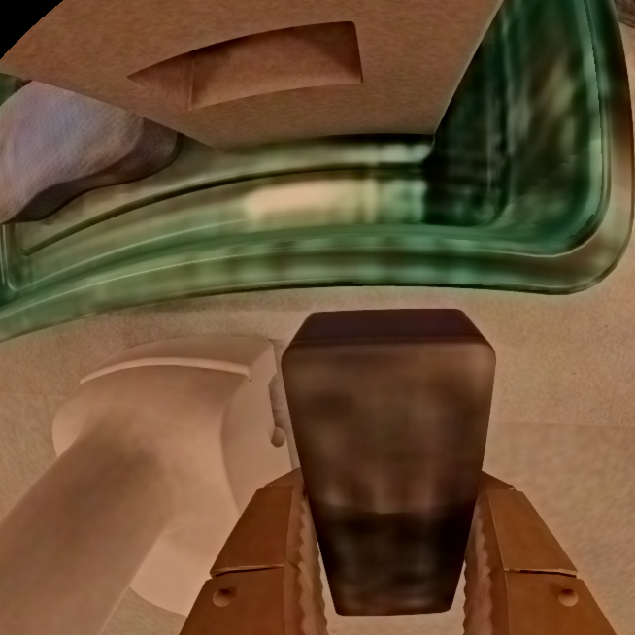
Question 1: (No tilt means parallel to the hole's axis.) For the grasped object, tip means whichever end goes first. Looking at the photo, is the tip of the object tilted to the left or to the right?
To the left.
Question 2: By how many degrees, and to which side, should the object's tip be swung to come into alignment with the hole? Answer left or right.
2 degrees, right
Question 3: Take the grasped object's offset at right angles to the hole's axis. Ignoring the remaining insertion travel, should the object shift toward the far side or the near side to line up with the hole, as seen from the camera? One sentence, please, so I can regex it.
It should shift toward the near side.
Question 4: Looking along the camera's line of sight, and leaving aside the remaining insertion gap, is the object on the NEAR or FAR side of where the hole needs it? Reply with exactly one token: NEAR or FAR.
FAR
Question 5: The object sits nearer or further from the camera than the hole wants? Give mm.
Further, 3.1 mm.
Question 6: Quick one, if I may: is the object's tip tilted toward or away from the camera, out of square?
Toward
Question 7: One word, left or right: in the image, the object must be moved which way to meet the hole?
left
